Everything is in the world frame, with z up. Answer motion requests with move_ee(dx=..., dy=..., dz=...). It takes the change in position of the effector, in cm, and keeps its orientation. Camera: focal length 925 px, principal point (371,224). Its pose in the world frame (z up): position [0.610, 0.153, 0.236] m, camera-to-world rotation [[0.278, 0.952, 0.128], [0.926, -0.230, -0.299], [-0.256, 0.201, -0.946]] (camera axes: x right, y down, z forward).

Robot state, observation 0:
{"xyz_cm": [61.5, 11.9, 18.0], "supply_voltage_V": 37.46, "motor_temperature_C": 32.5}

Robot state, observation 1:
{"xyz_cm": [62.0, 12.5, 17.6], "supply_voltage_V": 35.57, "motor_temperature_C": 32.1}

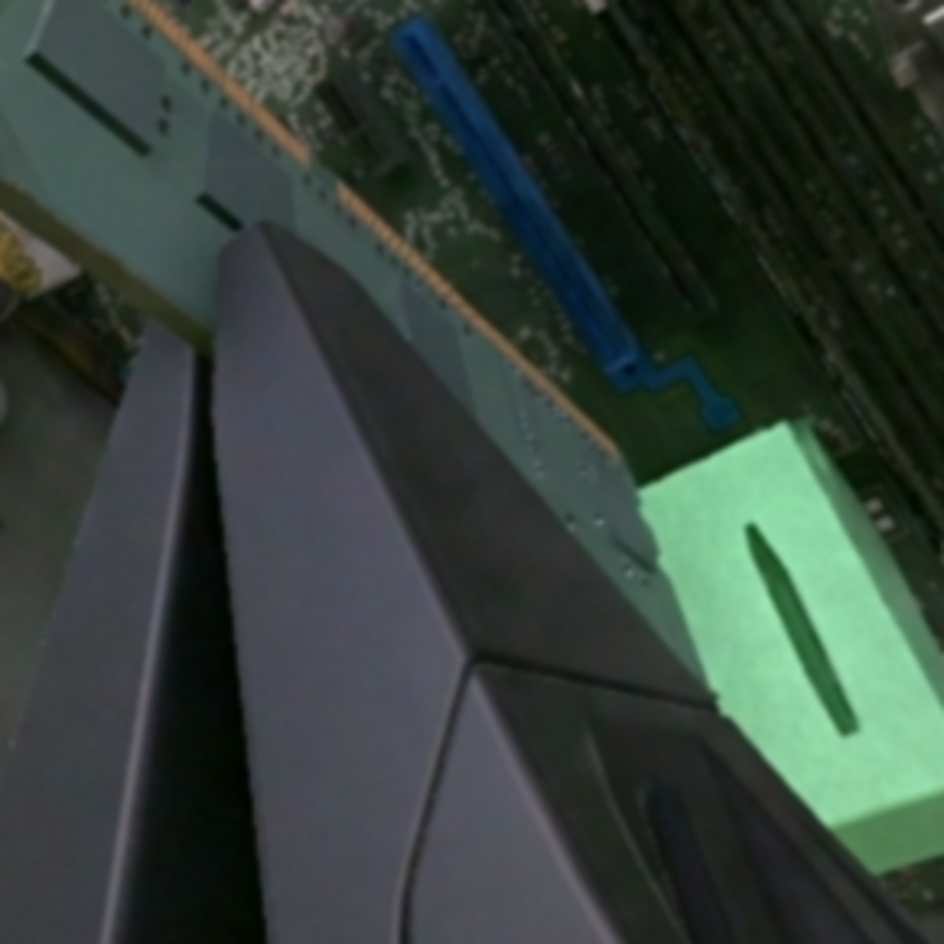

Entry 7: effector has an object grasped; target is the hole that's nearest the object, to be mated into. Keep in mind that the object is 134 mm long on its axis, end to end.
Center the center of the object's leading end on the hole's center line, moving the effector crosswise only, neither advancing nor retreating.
move_ee(dx=-0.5, dy=0.2, dz=-0.6)
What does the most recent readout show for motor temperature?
32.1 C
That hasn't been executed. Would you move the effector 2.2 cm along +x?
move_ee(dx=2.2, dy=0.0, dz=0.0)
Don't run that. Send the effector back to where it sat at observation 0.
move_ee(dx=-0.5, dy=-0.6, dz=0.4)
